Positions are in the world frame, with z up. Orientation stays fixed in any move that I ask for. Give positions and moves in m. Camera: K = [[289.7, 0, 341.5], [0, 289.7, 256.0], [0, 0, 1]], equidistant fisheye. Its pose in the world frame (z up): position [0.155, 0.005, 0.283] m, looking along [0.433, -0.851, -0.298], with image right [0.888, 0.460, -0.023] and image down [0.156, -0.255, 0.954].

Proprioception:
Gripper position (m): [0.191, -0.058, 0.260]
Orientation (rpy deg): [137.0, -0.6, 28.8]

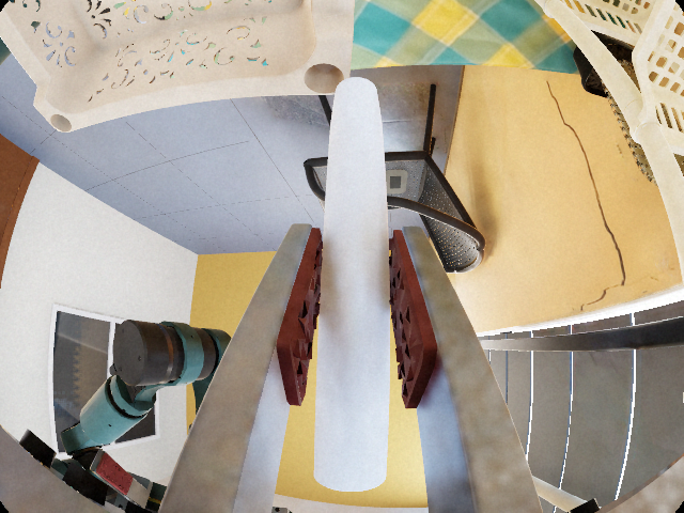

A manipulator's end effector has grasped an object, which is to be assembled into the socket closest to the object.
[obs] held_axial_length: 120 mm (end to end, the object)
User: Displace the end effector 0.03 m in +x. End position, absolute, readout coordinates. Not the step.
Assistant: [0.221, -0.058, 0.260]
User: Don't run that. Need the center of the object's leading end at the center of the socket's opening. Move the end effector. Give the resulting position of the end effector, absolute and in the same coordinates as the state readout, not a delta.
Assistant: [0.182, -0.068, 0.246]
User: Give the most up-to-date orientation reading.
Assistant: [137.0, -0.6, 28.8]
